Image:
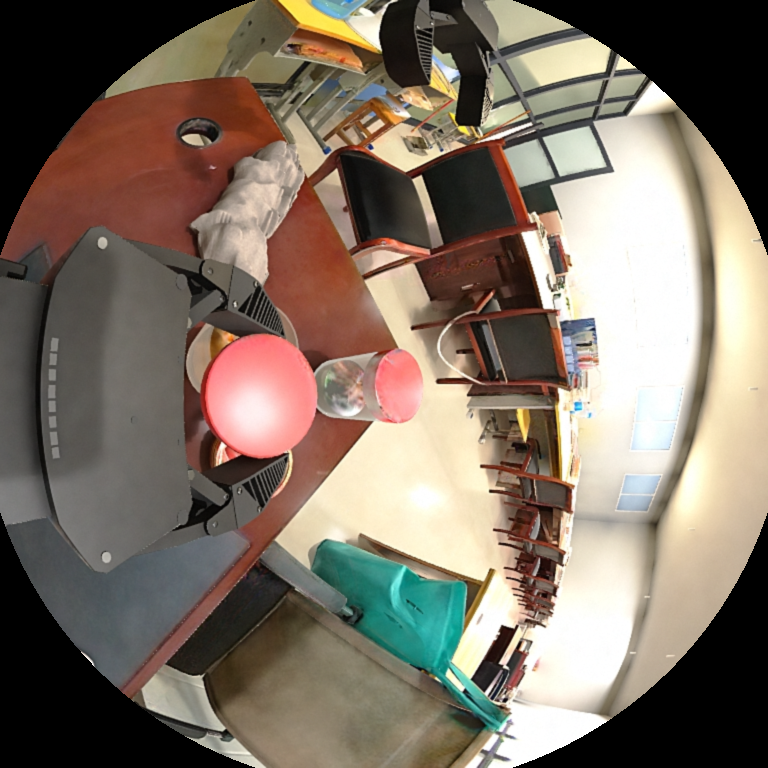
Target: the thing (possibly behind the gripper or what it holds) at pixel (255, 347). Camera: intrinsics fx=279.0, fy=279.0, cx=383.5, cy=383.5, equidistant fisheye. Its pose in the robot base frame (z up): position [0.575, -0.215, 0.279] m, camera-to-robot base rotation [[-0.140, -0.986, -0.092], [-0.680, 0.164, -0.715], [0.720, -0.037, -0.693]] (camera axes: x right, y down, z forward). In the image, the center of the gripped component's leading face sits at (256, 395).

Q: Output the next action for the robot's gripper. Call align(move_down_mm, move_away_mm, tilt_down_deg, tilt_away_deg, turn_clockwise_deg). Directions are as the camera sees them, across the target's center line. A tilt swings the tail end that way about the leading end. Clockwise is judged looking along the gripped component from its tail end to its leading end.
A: align(-29.4, 7.9, 0, 0, 0)
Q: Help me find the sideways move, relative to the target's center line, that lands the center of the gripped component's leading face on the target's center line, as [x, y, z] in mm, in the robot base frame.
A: [29.9, -6.0, 0.0]
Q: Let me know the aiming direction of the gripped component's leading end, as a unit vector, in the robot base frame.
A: [0.00, 0.00, -1.00]
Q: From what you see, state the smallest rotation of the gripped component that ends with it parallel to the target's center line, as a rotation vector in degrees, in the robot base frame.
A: [0, 0, 0]
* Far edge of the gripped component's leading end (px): (304, 382)
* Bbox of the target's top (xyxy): [207, 299, 298, 398]
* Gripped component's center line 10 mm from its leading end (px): (262, 395)
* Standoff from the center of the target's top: 5 mm
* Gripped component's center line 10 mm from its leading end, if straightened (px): (262, 395)
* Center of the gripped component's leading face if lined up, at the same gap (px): (258, 346)
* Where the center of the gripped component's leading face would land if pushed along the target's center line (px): (254, 395)
